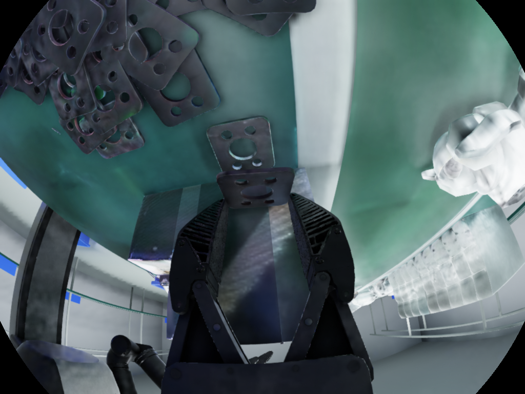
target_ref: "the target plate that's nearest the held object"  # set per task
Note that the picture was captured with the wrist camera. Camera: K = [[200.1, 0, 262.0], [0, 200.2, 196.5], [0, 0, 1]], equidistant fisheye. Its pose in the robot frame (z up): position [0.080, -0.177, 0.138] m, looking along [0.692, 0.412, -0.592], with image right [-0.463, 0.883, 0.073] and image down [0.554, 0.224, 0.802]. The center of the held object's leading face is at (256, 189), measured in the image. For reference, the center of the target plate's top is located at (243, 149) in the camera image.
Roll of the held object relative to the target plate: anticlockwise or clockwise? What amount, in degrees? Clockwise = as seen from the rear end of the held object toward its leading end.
7 degrees clockwise
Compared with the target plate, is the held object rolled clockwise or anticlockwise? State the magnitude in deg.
7 degrees clockwise
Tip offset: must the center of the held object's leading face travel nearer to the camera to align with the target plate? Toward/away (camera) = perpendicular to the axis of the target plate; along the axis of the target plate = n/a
Yes
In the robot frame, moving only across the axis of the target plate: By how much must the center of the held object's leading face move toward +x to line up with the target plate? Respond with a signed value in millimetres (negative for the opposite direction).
0
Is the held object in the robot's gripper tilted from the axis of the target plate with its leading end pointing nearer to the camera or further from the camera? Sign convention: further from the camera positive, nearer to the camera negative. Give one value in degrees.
-13
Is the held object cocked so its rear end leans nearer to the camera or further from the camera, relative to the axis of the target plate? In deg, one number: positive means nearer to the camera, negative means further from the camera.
-13
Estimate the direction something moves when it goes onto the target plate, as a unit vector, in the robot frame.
[0.00, 0.00, -1.00]
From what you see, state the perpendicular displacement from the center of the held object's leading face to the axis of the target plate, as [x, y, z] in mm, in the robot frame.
[-0.2, -10.9, 0.0]
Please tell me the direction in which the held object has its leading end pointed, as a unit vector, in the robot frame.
[-0.19, -0.10, -0.98]
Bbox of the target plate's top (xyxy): [203, 115, 276, 176]
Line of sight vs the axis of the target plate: 40 degrees
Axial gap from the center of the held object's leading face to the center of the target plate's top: 41 mm
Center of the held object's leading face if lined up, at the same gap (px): (243, 185)
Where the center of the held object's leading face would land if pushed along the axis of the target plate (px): (254, 153)
